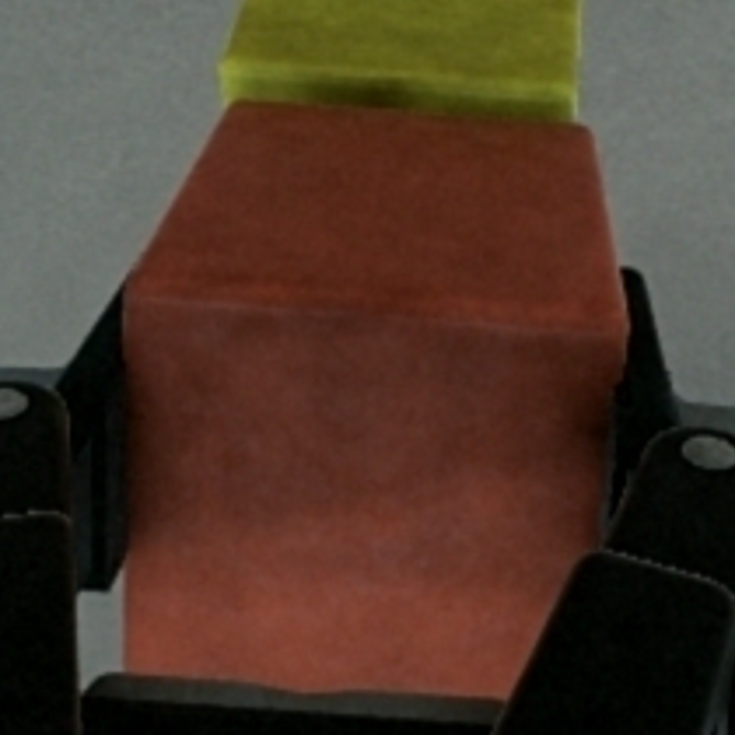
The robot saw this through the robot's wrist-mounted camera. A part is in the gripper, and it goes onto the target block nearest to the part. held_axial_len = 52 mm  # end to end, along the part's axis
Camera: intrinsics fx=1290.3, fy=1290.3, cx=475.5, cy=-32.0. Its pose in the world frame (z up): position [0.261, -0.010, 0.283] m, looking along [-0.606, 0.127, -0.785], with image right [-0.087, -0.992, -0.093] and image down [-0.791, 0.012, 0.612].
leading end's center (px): [401, 275]
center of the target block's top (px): [396, 200]
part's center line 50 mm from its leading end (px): [364, 509]
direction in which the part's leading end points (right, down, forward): [0.02, -0.25, 0.97]
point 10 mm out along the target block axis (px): [386, 253]
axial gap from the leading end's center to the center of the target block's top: 13.3 mm
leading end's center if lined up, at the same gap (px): [383, 271]
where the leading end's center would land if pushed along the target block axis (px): [413, 203]

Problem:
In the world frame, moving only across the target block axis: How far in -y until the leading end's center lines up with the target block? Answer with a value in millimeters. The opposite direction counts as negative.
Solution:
-2.5

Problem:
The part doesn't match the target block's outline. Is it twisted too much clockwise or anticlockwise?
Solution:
clockwise

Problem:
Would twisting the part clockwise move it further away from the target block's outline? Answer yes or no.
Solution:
Yes

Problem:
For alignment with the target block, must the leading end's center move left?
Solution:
yes

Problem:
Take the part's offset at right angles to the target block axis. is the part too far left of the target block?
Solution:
no

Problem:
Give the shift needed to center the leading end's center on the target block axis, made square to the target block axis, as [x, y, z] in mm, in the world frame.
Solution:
[0.6, 2.5, 0.0]

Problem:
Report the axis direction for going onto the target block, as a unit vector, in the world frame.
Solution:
[0.00, 0.00, -1.00]

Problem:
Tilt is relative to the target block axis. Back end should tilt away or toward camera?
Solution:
away

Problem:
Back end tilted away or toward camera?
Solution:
toward
